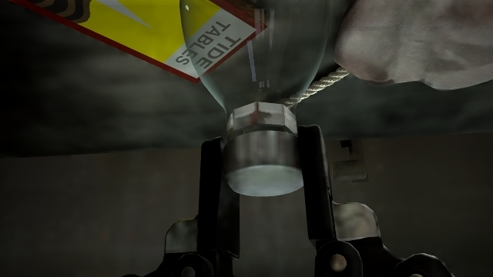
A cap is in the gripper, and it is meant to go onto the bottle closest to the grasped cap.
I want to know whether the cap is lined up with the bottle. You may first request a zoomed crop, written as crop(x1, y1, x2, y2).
crop(190, 90, 310, 210)
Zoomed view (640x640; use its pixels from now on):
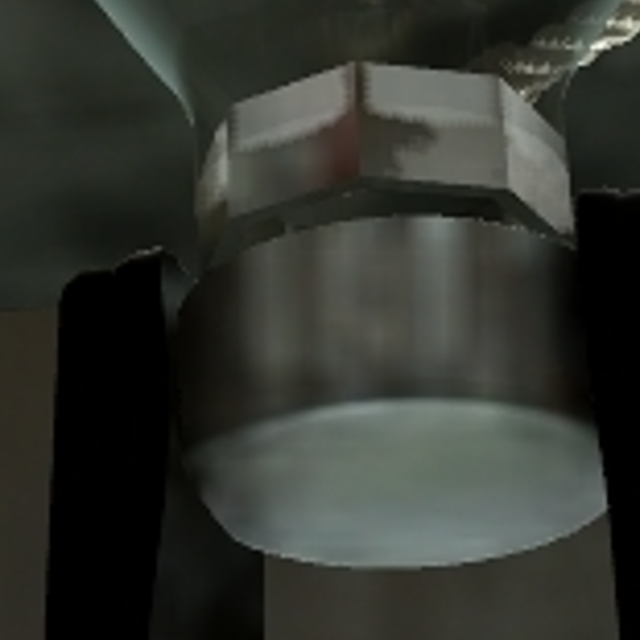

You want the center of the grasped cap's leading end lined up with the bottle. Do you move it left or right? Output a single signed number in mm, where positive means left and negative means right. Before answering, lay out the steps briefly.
Leading end at [398, 326], bottle at [384, 268]
Gap along the axis ≈ 3.0 mm
Pushed straight on, it lands at [396, 286]
Its miss has a component of 10.7 px right
Scale that way ≈ 15.13 px/mm
Offset = 10.7 / 15.13 = 0.7 mm
So: 0.7

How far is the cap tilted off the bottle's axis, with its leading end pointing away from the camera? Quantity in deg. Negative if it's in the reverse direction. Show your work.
If it were straight, the cap would be seen about 64° from end-on
It's seen about 63° from end-on
Its back end leans 64 - 63 = 1° closer to the camera, so its leading end points farther from the camera
So: 1

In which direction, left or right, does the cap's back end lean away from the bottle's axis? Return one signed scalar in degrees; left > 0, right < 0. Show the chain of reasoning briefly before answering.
Leading end at [398, 326]
10 mm back along its center line: [404, 464]
If it were straight, that would be at [405, 466]
The difference has a component of 0.5 px left
At about 15.69 px/mm, that's 0.5 / 15.69 = 0.0 mm
Its back end leans asin(0.0 / 10) = 0° that way
So: 0

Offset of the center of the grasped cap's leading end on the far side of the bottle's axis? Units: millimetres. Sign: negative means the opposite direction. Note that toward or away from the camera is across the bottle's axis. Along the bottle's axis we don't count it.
2.8

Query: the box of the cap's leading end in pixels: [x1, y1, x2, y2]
[174, 213, 623, 420]

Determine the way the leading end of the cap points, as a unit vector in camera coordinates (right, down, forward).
[-0.02, -0.87, 0.49]

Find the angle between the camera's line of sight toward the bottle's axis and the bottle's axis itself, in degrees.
63°

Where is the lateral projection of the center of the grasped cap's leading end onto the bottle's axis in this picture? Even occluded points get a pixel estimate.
[386, 308]
